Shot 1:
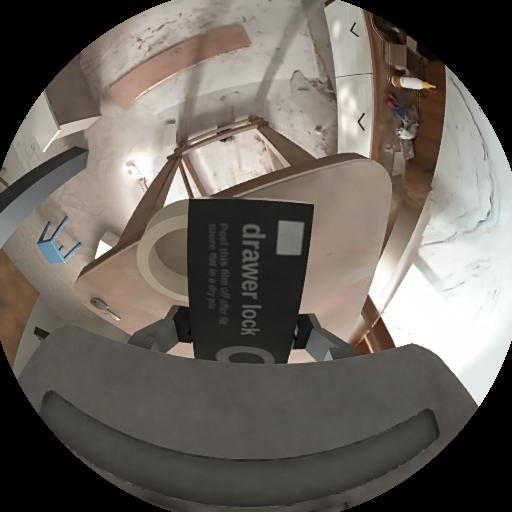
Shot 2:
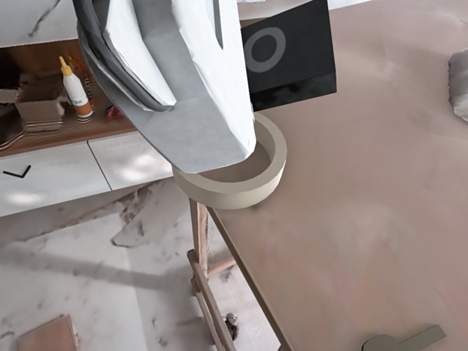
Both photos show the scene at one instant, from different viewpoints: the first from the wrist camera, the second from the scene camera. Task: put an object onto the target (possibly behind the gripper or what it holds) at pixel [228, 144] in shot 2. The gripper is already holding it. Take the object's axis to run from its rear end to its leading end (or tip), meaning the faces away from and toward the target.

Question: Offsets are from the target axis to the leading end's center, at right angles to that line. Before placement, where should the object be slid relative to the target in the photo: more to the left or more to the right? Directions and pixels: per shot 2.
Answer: It should be slid more to the left.
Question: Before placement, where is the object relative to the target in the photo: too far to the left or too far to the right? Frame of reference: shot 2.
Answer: It's too far to the right.
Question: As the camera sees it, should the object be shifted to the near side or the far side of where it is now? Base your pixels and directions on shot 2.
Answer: the near side
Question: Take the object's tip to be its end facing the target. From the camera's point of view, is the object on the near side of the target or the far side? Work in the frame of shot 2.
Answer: The far side.
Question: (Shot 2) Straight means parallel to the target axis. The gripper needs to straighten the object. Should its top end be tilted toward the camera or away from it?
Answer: away
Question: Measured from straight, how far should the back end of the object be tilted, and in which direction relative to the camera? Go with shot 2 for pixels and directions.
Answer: 13.6°, away from the camera
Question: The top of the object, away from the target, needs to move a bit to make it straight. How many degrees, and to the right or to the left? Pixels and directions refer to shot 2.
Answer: 21.3° to the right
